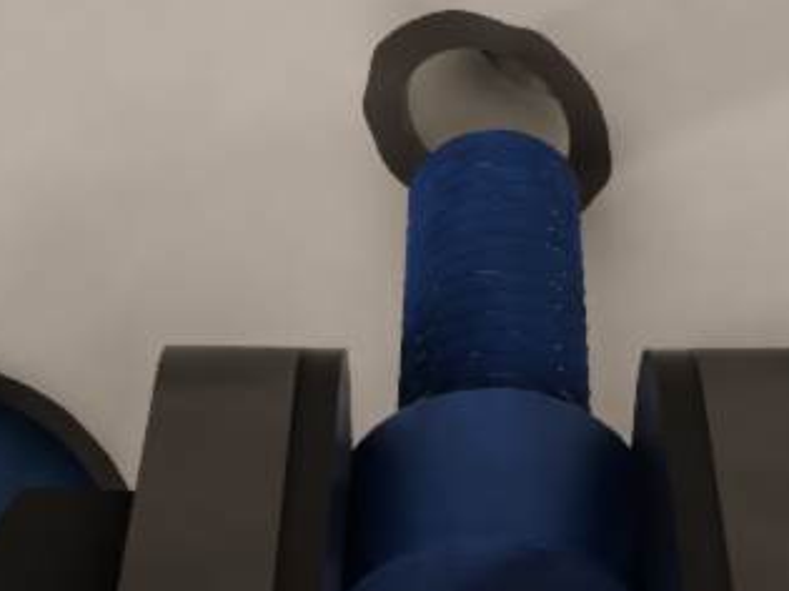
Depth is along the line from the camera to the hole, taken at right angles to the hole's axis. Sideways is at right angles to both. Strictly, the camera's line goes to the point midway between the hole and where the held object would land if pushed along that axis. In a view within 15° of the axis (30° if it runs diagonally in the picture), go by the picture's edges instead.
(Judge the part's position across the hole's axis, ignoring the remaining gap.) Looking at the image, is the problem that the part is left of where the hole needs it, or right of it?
It's right of it.
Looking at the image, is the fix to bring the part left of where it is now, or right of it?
The fix is to bring it left.
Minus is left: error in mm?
2.1 mm
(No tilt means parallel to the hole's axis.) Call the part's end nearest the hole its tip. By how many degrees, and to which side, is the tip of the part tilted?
18° to the left
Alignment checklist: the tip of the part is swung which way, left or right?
left
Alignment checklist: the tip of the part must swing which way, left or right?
right
